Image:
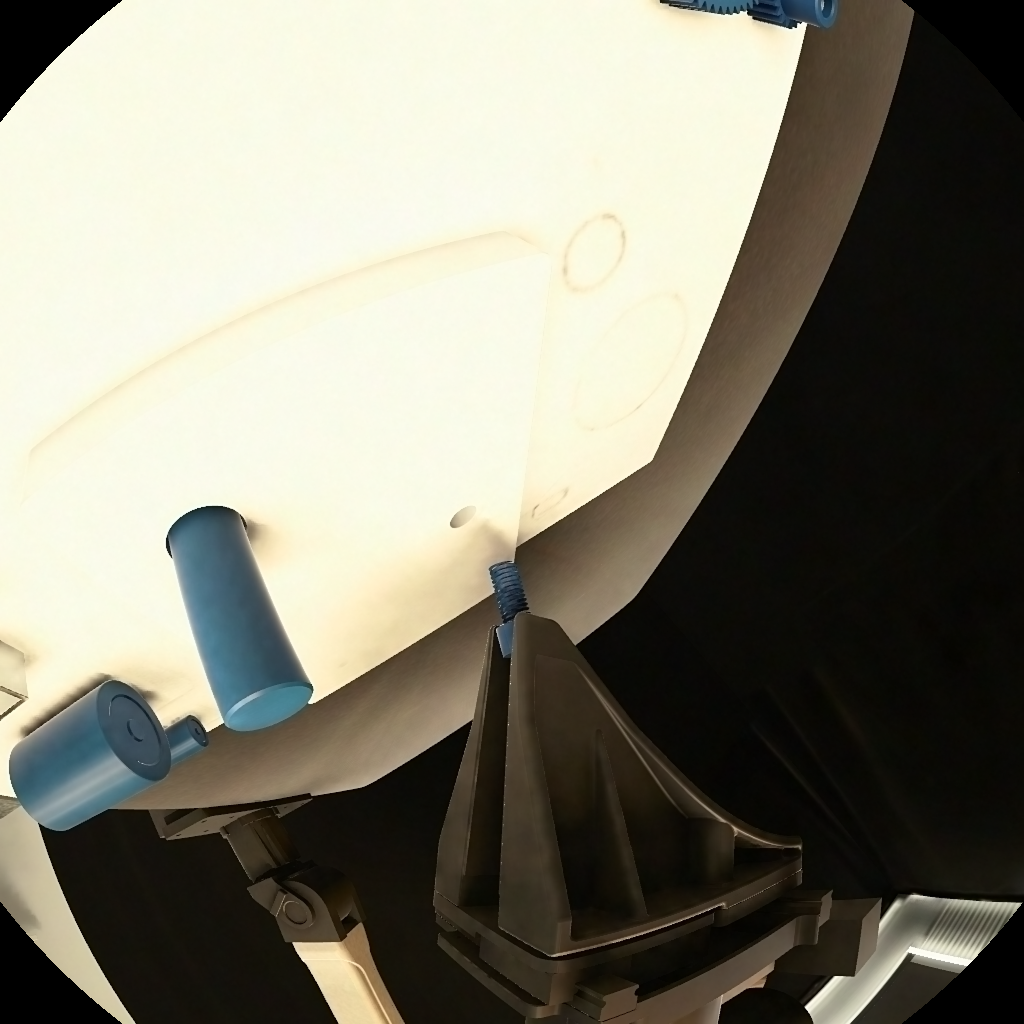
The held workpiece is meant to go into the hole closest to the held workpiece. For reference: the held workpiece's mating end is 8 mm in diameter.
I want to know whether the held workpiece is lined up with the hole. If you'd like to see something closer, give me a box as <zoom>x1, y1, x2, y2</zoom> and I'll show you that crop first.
<zoom>420, 440, 590, 610</zoom>
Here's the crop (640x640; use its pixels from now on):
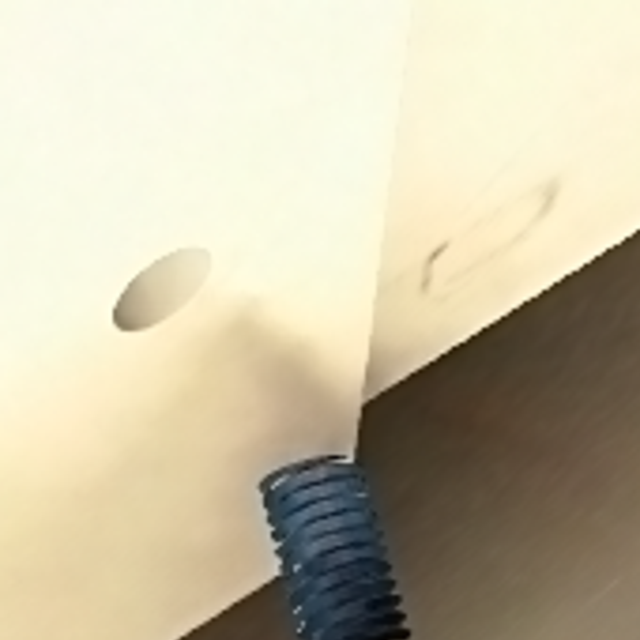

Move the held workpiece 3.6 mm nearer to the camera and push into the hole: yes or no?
No. Tilt the held workpiece's rear end 22° to the right, pivoting on its leading end. Then make that move, and push it straight in.
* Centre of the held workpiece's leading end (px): [310, 475]
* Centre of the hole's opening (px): [164, 291]
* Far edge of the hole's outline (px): [180, 312]
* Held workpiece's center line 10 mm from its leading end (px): [344, 599]
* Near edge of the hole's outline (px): [146, 268]
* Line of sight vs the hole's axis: 62°
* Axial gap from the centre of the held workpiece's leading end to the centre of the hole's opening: 18.0 mm
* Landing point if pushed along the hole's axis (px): [177, 307]
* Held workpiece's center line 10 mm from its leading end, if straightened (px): [390, 575]
